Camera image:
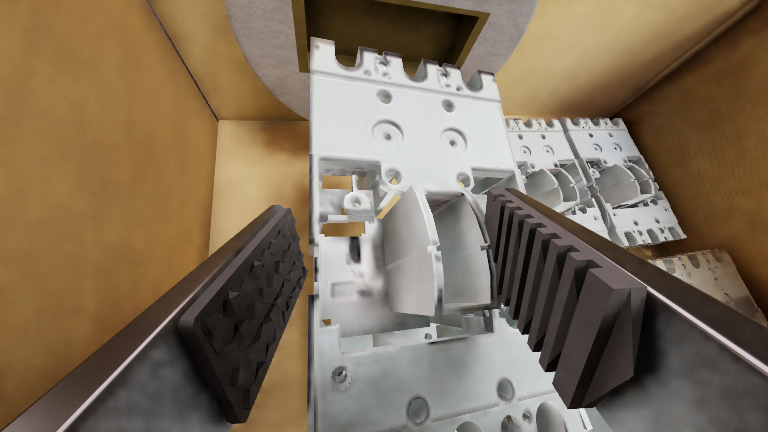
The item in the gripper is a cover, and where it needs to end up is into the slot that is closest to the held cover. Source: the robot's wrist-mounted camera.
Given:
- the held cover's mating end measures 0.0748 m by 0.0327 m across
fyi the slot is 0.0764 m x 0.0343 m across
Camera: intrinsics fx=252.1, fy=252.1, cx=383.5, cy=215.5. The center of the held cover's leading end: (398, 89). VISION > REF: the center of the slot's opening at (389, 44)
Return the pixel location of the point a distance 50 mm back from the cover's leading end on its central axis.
(411, 193)

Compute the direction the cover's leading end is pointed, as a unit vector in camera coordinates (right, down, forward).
[-0.08, -0.95, 0.30]

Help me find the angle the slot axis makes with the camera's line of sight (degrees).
37°

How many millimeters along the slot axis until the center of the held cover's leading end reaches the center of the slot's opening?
27.2 mm

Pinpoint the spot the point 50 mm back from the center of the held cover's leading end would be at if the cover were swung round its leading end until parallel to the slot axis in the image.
(419, 190)

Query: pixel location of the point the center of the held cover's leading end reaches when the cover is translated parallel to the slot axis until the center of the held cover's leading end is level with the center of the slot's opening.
(389, 45)

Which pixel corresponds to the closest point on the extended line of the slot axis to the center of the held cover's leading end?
(398, 88)

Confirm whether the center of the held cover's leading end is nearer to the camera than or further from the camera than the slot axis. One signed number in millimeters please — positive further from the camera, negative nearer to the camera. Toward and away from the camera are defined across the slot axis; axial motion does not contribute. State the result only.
0.6

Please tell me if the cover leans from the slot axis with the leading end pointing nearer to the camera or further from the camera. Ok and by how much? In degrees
Nearer, 1°

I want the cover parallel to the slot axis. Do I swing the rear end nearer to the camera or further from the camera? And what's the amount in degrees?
Nearer, 1°

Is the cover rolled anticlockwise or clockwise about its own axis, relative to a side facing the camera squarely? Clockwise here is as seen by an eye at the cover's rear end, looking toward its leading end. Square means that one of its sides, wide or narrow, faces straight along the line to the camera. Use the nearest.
Clockwise

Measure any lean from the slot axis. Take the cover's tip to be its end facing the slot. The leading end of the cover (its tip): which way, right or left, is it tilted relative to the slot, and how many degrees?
Right, 4°

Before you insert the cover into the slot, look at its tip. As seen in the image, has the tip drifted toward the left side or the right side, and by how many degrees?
The right side, 4 degrees

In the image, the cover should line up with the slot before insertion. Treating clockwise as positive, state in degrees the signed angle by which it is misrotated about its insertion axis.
+3°

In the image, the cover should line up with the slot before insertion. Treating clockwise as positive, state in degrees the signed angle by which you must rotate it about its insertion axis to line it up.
-3°

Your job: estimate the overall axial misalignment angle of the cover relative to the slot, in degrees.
4°
